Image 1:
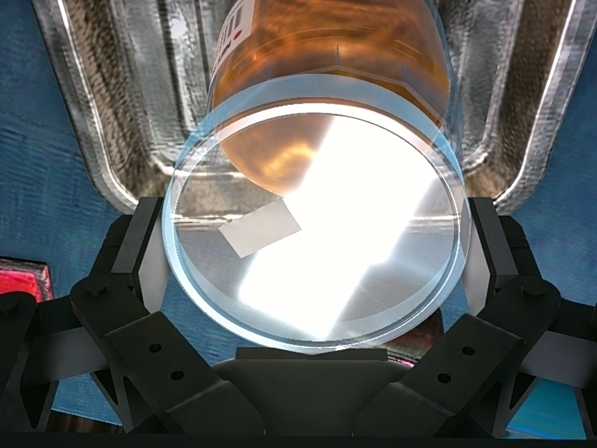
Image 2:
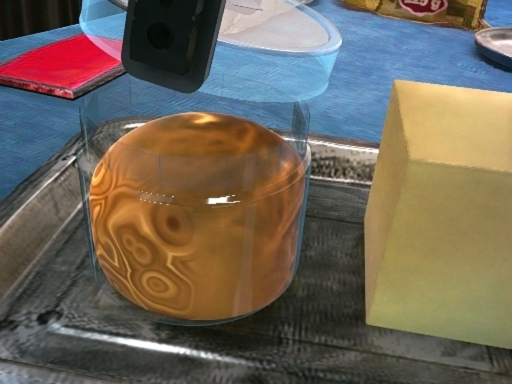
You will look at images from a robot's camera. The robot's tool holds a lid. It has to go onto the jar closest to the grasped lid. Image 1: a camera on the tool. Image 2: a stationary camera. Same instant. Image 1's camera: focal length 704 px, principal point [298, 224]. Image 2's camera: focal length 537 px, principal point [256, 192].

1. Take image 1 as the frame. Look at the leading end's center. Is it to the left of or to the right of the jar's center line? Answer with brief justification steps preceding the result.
Leading end at [316, 212], jar at [332, 172]
Gap along the axis ≈ 21.4 mm
Pushed straight on, it lands at [317, 163]
Its miss has a component of 15.4 px to the left
Scale that way ≈ 3.25 px/mm
Offset = 15.4 / 3.25 = 4.7 mm
=> Left
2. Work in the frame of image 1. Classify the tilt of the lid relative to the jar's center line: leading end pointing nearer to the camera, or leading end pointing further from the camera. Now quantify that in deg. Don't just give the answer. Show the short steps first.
Leading end at [316, 212]
10 mm back along its center line: [315, 232]
If it were straight, that would be at [316, 238]
The difference has a component of 5.2 px nearer to the camera
At about 2.5 px/mm, that's 5.2 / 2.5 = 2.1 mm
Its tail end leans asin(2.1 / 10) = 12° that way, so its leading end points further from the camera
=> Further, 12°
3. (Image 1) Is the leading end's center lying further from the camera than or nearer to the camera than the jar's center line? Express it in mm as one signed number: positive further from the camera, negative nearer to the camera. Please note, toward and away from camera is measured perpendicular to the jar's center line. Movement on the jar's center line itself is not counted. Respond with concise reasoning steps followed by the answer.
Image 1: leading end at [316, 212], jar at [332, 172]
Image 2: leading end at [210, 43], jar at [196, 107]
Let g be the gap along the axis, d the offset away from image 1's camera, and s the offset to the right in image 1
s ≈ -4.7 mm
In image 1 it looks 11.6 mm out along the axis: 0.66 g + 0.75 d + 0.01 s = 11.6
In image 2 it looks 4.4 mm across the axis (right is positive): -0.97 d - 0.25 s = 4.4
Solving: g = 21.4 mm, d = -3.3 mm
=> -3.3
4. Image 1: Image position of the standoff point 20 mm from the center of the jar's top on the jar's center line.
[332, 217]
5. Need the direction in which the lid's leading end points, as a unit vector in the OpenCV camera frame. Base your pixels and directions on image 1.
[0.04, -0.55, 0.83]
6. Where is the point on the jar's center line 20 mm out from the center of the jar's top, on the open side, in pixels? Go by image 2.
[196, 50]
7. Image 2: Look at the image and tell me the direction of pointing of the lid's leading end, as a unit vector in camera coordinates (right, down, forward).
[-0.27, 0.81, 0.52]
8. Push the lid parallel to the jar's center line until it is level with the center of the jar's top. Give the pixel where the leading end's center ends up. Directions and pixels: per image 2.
[209, 103]
